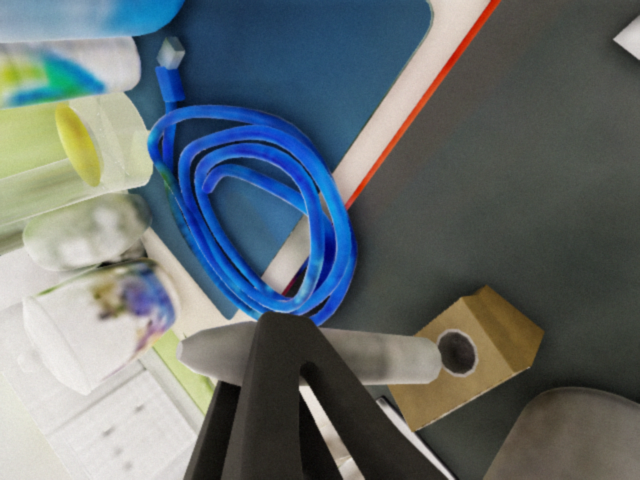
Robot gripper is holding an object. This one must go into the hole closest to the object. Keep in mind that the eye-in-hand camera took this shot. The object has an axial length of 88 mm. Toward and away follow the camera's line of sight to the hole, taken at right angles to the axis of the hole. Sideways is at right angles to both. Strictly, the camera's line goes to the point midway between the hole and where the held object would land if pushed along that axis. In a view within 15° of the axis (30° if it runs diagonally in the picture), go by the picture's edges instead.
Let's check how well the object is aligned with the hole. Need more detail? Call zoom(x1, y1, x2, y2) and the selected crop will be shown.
zoom(290, 250, 520, 480)
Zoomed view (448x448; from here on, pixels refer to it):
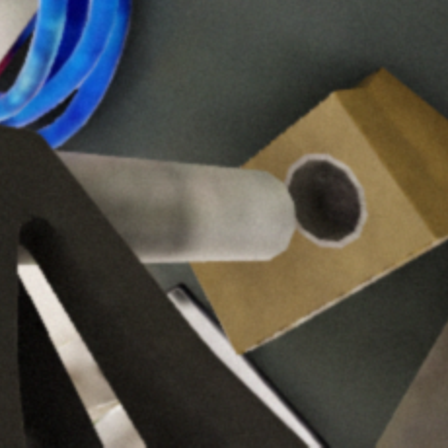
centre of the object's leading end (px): (265, 214)
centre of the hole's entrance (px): (323, 200)
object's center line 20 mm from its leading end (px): (192, 211)
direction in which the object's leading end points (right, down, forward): [0.77, 0.21, 0.60]

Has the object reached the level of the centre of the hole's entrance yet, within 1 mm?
no
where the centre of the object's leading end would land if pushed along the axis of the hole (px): (333, 196)

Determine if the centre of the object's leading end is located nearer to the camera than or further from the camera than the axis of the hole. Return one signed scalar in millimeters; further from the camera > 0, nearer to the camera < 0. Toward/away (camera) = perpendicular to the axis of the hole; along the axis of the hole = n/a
-3

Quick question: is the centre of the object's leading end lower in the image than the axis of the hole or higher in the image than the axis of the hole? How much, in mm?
0 mm

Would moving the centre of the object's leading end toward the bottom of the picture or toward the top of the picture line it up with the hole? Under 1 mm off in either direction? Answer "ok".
ok

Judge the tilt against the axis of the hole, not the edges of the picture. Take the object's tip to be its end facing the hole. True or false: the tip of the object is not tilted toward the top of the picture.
True

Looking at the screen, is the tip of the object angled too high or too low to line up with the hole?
Too low
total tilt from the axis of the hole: 10 degrees
